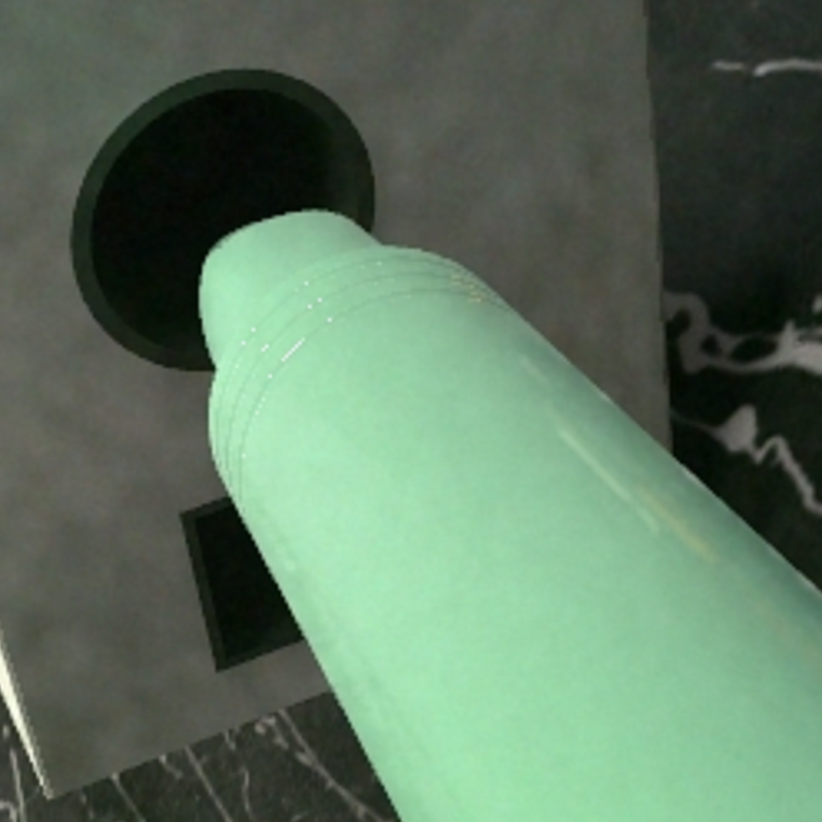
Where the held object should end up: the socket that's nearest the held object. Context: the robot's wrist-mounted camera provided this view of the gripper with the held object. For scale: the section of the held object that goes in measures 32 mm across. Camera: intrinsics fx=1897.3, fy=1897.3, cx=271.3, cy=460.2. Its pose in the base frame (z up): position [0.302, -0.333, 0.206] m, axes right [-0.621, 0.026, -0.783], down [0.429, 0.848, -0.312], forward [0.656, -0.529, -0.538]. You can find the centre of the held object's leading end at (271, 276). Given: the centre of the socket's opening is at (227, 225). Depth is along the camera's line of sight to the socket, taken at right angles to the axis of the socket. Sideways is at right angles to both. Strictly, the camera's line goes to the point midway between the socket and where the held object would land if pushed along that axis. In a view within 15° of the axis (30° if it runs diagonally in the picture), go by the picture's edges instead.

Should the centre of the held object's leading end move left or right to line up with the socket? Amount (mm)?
Right, 0.2 mm
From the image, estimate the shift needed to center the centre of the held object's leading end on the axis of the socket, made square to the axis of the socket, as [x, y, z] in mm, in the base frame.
[0.3, 0.2, -1.6]
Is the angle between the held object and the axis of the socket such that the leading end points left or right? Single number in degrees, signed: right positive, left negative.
2
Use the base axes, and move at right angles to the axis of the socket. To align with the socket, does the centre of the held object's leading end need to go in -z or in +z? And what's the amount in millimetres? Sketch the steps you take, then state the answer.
Move right ≈ 0.2 mm, along [-0.79, -0.51, -0.33]
Move away from the camera ≈ 1.6 mm, along [0.28, 0.18, -0.94]
z: 0.2 × -0.33 + 1.6 × -0.94 = -1.6 mm
=> -z, 1.6 mm
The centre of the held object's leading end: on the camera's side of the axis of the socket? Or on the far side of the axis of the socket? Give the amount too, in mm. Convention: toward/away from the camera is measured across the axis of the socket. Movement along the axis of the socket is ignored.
Camera's side, 1.6 mm
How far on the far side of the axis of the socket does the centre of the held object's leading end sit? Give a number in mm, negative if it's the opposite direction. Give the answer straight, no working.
-1.6
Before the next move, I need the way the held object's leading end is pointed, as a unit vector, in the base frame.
[0.55, -0.82, -0.13]
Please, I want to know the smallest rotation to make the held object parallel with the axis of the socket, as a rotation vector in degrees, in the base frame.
[-6, -4, -1]
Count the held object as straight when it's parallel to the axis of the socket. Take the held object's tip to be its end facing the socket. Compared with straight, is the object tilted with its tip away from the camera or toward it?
It's tilted with its tip away from the camera.
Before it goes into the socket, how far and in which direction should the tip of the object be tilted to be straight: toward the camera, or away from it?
7° toward the camera
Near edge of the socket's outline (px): (140, 130)
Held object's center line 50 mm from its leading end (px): (414, 463)
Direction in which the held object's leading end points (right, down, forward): [-0.26, -0.42, 0.87]
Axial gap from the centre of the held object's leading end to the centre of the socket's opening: 17.6 mm
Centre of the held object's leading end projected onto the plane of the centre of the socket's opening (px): (218, 218)
